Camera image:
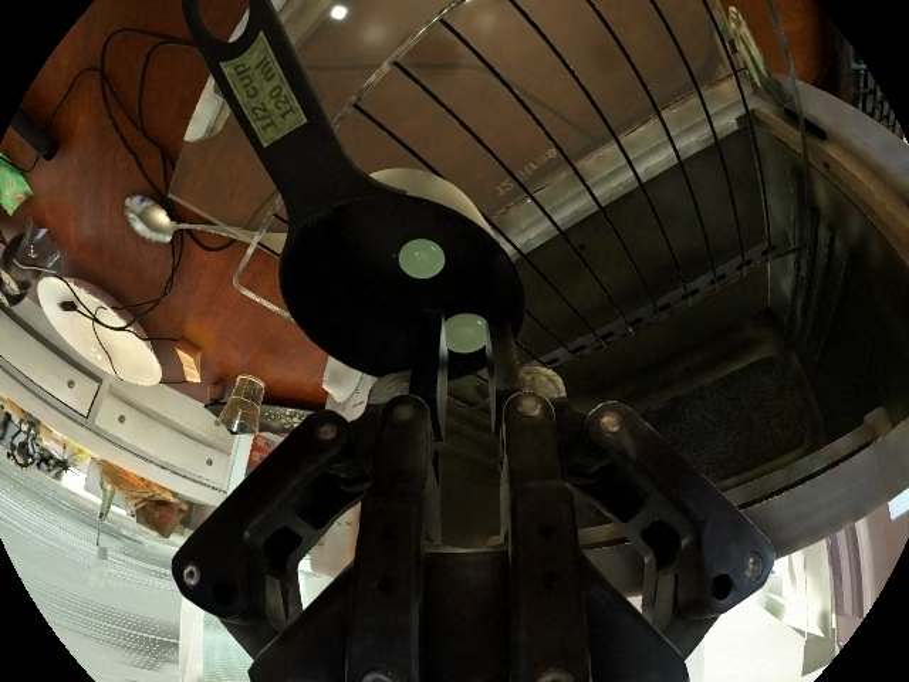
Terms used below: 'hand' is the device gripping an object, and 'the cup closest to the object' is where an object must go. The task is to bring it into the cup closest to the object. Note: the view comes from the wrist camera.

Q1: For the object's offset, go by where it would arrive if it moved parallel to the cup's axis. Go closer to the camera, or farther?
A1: Closer.

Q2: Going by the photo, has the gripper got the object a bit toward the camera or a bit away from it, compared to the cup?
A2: A bit away from the camera, 2 mm.

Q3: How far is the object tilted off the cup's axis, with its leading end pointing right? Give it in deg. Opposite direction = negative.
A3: 0
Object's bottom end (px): [465, 326]
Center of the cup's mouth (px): [403, 314]
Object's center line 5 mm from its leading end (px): [465, 337]
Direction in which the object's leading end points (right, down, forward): [0.00, -0.79, 0.62]
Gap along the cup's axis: 2 mm
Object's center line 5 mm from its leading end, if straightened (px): [465, 337]
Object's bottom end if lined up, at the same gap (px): [402, 318]
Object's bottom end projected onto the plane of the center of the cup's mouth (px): [465, 322]
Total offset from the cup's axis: 21 mm
